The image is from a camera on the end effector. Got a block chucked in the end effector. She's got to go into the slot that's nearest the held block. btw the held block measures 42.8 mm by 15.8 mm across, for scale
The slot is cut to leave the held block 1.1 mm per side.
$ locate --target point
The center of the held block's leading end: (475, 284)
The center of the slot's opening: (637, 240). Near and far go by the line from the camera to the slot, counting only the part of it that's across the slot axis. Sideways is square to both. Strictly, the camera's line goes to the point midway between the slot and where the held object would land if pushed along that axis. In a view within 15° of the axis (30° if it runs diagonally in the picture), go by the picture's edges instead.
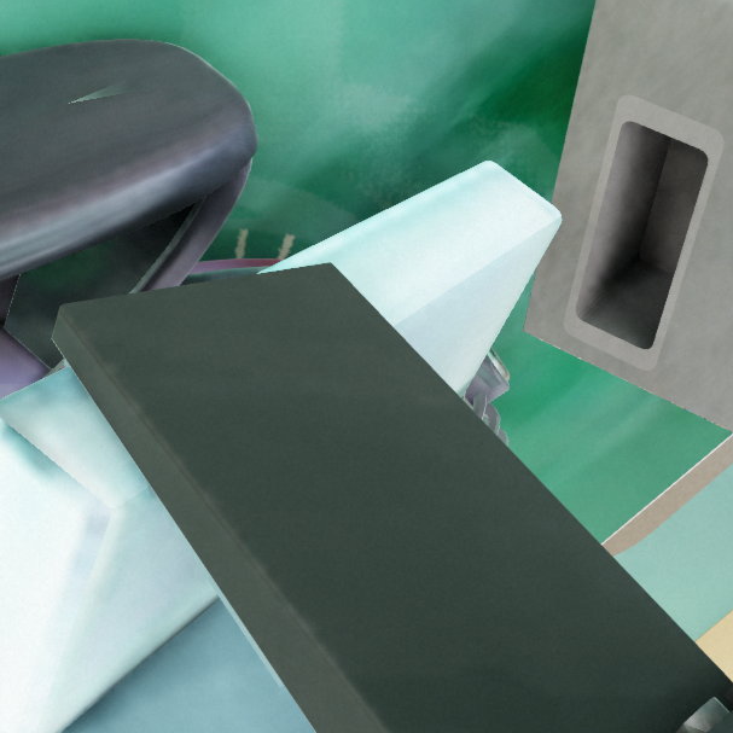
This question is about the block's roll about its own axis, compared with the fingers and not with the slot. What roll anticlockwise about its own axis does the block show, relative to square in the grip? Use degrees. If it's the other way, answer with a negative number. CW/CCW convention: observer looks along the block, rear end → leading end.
-1
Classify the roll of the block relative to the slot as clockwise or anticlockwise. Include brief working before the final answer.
Across its leading end, its midline runs from (438, 256) to (512, 312)
Matched to the slot, that would run from (435, 265) to (516, 303)
So it's rolled about 14° clockwise
=> clockwise
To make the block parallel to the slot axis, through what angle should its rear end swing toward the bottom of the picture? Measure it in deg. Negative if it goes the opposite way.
1
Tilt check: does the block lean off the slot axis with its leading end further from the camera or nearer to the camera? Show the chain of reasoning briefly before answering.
If it were straight, the block would be seen about 41° from end-on
It's seen about 37° from end-on
Its rear end leans 41 - 37 = 4° nearer to the camera, so its leading end points further from the camera
=> further
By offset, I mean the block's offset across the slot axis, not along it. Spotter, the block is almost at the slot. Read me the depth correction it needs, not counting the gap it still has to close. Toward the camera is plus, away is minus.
+4.0 mm
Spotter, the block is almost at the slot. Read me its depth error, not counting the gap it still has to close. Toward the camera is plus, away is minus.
-4.0 mm
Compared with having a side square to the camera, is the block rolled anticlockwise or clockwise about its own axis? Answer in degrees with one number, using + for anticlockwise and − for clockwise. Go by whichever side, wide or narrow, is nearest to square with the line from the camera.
23
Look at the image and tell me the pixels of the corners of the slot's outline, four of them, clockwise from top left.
(623, 117), (711, 153), (650, 353), (573, 316)
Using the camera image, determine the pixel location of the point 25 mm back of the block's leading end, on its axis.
(389, 342)
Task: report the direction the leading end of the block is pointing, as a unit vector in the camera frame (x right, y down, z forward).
[0.39, -0.37, 0.84]
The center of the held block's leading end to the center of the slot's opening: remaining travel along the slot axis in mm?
40.6 mm
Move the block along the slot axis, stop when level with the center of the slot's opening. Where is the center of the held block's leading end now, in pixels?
(585, 203)
